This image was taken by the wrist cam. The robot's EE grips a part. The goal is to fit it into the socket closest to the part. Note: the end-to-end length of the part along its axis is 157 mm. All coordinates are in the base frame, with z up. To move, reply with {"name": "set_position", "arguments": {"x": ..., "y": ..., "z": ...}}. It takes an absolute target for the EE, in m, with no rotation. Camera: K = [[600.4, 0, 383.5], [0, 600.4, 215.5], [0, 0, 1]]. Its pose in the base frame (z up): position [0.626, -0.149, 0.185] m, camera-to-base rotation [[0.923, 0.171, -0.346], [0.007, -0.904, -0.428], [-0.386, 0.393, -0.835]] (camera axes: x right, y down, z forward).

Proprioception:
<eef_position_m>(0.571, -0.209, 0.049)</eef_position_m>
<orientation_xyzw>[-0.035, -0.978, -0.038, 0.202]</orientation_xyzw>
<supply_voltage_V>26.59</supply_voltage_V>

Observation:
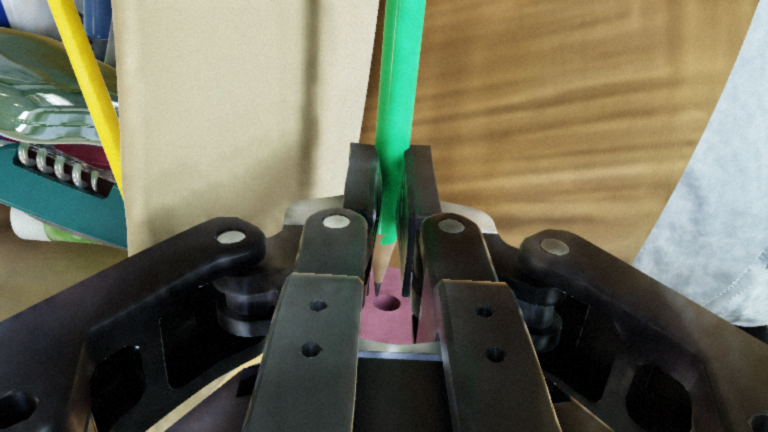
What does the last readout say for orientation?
[-0.035, -0.978, -0.038, 0.202]
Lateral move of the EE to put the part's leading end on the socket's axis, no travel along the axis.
{"name": "set_position", "arguments": {"x": 0.574, "y": -0.209, "z": 0.048}}
